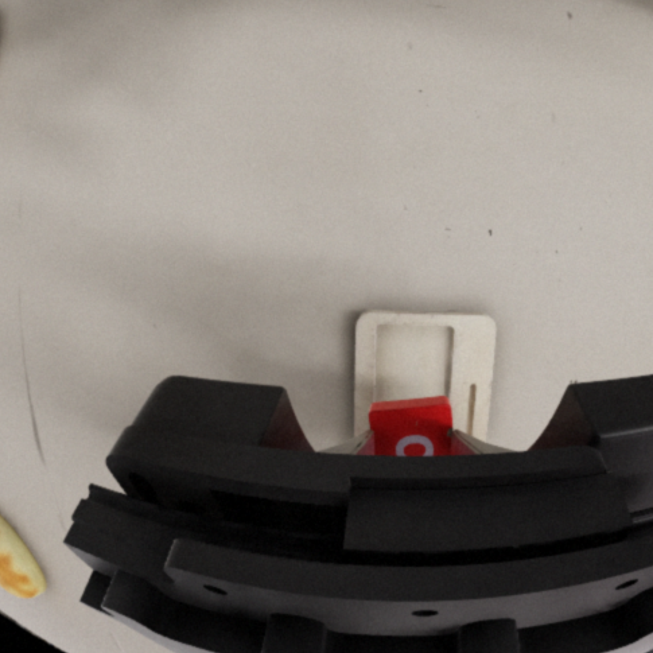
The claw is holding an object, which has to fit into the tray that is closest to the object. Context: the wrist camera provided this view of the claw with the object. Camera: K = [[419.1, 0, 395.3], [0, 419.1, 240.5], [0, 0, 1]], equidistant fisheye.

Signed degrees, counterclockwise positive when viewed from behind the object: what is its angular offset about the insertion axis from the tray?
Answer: +8.1
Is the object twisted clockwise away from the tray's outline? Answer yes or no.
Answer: No
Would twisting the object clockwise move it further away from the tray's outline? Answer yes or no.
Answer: No
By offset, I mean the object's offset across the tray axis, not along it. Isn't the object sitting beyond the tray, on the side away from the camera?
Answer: Yes
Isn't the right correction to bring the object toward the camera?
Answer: Yes
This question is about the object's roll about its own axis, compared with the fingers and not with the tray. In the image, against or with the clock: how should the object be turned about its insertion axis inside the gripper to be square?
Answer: with the clock
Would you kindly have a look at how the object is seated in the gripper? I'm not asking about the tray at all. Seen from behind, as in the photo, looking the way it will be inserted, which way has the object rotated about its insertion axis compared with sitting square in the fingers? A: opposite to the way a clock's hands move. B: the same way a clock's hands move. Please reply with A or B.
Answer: A
